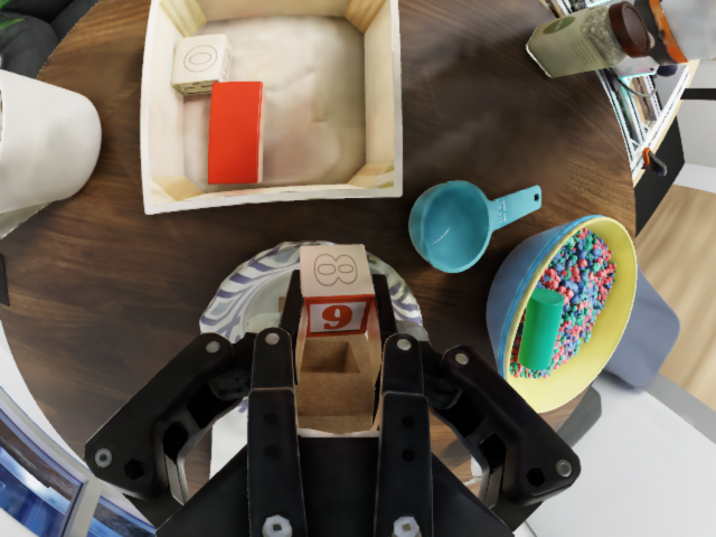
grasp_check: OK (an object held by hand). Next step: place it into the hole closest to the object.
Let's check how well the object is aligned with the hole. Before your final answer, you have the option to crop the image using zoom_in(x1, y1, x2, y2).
zoom_in(240, 240, 410, 410)
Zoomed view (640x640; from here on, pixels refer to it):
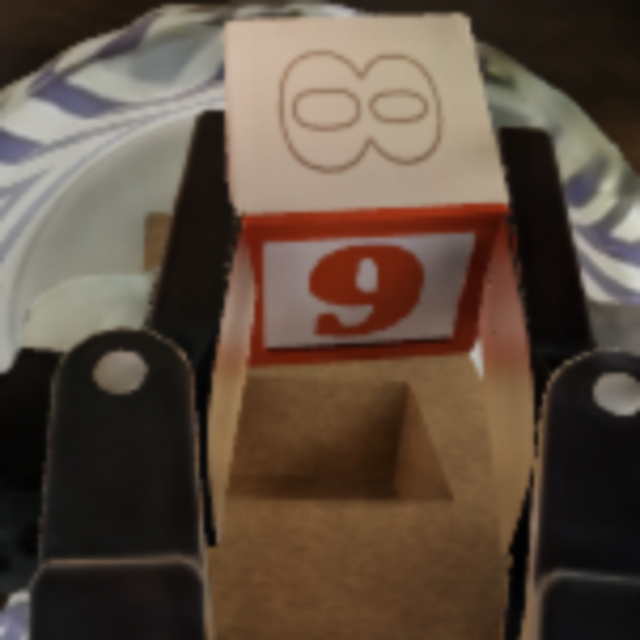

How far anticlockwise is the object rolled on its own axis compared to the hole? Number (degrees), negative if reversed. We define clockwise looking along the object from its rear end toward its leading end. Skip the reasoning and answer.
1

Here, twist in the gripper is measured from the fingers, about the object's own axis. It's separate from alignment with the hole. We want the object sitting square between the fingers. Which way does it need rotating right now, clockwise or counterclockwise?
It needs rotating clockwise, by 8°.

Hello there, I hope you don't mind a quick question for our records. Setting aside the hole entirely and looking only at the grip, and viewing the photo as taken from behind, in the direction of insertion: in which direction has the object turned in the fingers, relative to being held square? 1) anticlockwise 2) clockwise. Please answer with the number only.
1

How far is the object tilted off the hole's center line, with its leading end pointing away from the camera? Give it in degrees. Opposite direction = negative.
32

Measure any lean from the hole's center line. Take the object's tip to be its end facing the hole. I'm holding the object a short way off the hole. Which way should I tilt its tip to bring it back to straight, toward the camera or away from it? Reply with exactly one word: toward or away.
toward
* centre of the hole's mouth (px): (323, 434)
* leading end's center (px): (345, 261)
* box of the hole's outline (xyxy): [207, 373, 455, 501]
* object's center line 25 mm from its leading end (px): (357, 132)
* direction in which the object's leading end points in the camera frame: [-0.12, 0.67, 0.74]
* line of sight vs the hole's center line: 58°
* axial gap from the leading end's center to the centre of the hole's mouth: 25.8 mm
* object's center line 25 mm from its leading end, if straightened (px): (372, 70)
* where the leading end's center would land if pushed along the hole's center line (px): (321, 434)
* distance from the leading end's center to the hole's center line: 0.3 mm
